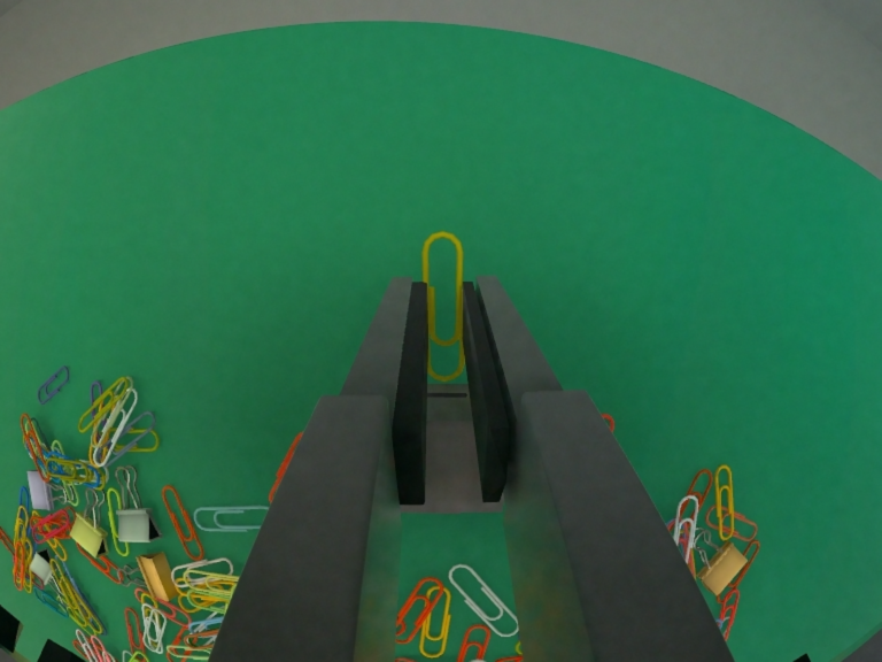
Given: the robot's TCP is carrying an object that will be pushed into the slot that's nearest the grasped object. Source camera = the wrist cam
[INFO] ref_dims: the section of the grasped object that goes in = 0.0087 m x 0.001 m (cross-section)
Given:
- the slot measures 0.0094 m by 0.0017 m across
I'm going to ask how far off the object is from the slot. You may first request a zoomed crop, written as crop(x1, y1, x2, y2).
crop(340, 250, 540, 450)
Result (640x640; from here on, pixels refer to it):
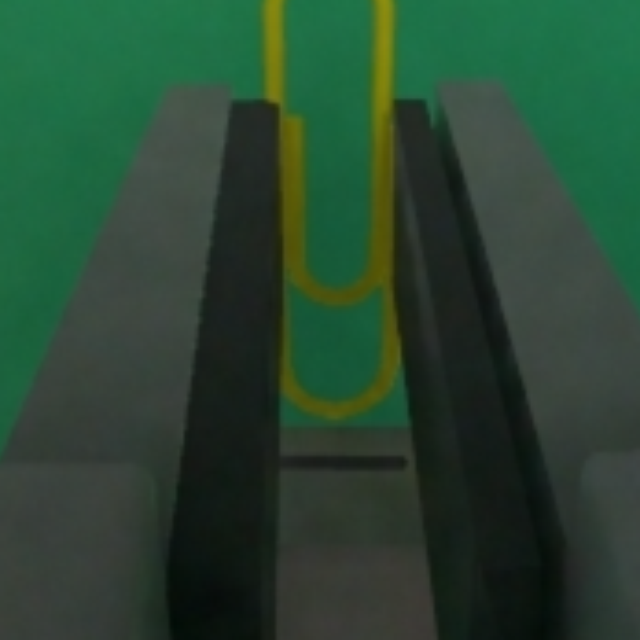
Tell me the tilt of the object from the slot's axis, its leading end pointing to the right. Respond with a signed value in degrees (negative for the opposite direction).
+0.6
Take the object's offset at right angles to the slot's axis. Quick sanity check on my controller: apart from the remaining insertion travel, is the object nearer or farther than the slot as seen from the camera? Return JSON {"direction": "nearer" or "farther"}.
{"direction": "farther"}
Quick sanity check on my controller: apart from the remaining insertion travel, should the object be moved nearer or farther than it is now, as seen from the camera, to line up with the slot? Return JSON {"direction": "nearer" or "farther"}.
{"direction": "nearer"}
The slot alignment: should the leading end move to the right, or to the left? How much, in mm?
right, 0.3 mm
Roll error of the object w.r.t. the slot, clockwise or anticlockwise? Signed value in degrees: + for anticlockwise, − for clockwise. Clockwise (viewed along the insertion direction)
-1.2
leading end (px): [335, 418]
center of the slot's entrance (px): [338, 462]
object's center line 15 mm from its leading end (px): [336, 216]
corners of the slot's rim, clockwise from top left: [269, 455], [407, 455], [409, 469], [269, 468]
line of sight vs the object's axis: 58.5°
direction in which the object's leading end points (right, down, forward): [0.00, 0.91, 0.41]
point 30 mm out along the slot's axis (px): [346, 21]
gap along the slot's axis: 1.8 mm
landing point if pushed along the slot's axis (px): [334, 440]
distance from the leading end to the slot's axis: 2.8 mm
